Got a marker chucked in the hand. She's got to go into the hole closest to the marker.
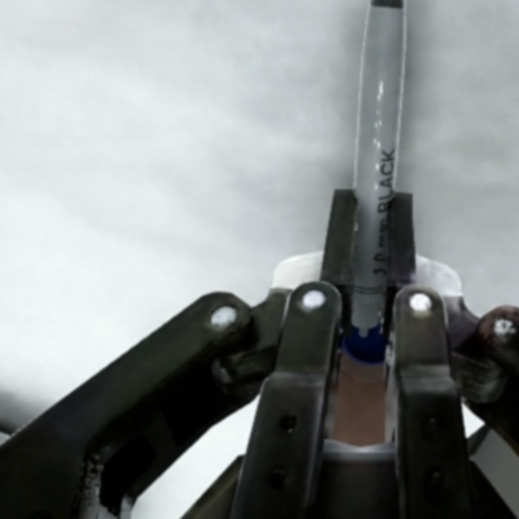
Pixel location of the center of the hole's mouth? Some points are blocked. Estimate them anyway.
[372, 340]

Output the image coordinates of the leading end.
[363, 336]

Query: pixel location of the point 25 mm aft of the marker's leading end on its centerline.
[368, 269]

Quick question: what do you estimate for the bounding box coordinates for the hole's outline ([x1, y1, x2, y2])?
[344, 320, 399, 362]

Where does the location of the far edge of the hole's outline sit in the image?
[374, 320]

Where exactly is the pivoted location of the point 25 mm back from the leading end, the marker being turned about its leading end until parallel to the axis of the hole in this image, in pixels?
[368, 278]

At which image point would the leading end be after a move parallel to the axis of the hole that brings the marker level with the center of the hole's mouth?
[363, 340]

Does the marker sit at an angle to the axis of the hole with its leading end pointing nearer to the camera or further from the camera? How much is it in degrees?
11 deg nearer
